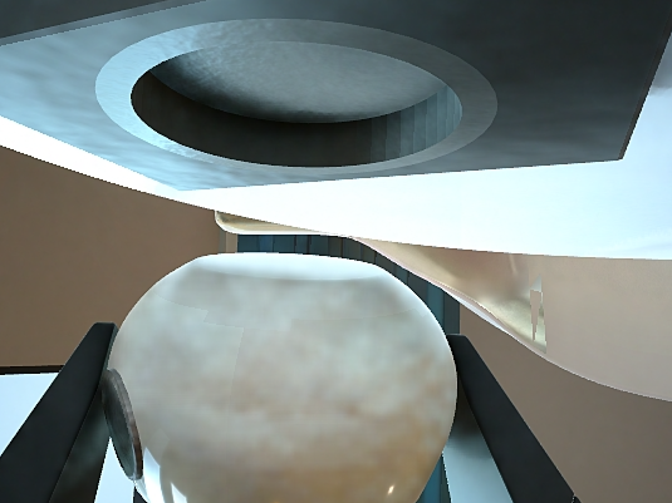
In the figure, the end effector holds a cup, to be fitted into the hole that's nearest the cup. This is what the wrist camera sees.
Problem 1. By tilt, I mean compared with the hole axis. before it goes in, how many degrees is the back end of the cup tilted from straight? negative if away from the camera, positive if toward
-14°
